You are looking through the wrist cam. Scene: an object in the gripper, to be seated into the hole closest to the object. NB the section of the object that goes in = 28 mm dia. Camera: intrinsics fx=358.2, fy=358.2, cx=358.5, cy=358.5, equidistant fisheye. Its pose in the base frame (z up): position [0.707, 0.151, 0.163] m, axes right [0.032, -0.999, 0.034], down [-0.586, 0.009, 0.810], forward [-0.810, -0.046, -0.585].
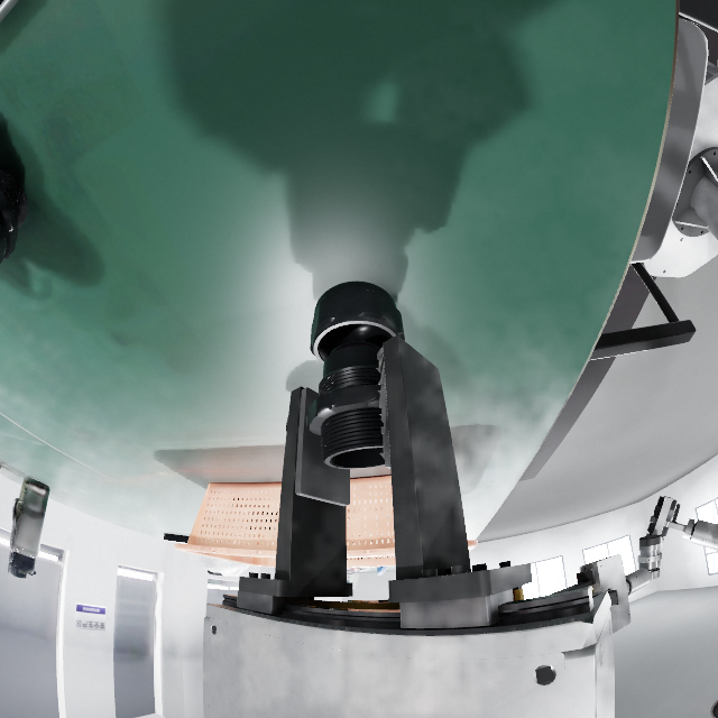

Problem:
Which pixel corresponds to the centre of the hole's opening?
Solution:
(357, 349)
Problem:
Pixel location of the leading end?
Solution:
(355, 354)
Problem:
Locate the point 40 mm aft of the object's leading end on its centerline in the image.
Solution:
(365, 444)
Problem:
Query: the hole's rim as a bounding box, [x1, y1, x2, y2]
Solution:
[318, 324, 395, 371]
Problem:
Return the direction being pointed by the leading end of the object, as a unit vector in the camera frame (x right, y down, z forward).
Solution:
[-0.10, -0.85, 0.51]
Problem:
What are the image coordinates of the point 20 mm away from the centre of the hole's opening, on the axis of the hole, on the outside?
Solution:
(358, 389)
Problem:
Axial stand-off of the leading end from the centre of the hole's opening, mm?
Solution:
2 mm
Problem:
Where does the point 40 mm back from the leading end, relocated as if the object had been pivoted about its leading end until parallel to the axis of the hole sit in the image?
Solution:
(358, 442)
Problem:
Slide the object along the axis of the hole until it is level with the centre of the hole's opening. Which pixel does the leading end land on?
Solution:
(355, 349)
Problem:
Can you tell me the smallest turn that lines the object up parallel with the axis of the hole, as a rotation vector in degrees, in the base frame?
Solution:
[-4, 5, 0]
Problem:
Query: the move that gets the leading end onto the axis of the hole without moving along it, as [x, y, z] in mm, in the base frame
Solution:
[-0.1, -0.9, 0.0]
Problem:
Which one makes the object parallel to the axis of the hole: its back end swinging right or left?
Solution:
left
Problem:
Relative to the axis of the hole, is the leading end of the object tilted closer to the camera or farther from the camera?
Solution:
closer
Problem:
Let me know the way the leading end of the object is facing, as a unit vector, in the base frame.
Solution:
[0.08, 0.07, -0.99]
